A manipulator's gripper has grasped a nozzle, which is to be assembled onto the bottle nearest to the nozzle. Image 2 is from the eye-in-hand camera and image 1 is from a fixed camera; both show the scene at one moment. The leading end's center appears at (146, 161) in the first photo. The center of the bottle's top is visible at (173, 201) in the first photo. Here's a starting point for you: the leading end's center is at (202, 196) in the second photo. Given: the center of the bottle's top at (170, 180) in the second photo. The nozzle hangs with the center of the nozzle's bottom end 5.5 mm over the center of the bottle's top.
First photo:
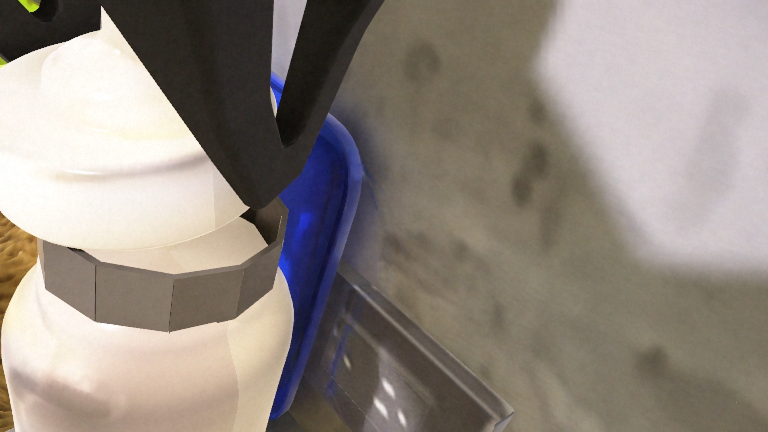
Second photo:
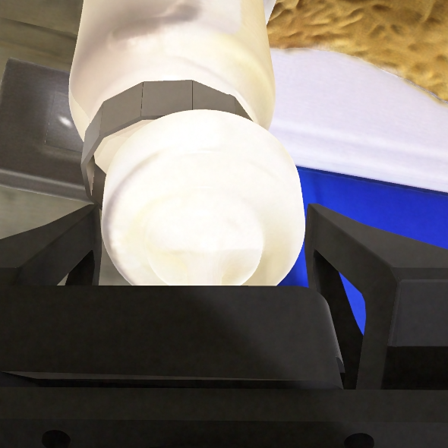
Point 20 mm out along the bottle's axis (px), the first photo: (182, 116)
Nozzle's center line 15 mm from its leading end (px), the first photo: (139, 99)
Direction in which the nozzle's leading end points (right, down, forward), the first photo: [-0.20, 0.75, 0.63]
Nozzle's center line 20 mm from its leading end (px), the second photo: (203, 245)
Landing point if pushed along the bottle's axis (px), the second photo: (202, 181)
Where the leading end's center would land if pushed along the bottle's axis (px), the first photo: (145, 183)

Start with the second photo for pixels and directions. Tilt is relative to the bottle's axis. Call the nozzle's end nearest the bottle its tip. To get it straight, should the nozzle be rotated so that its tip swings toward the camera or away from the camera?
Toward the camera

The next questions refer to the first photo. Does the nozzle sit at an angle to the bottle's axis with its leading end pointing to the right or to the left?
Right

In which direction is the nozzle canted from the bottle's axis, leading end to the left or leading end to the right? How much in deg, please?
7.3° right
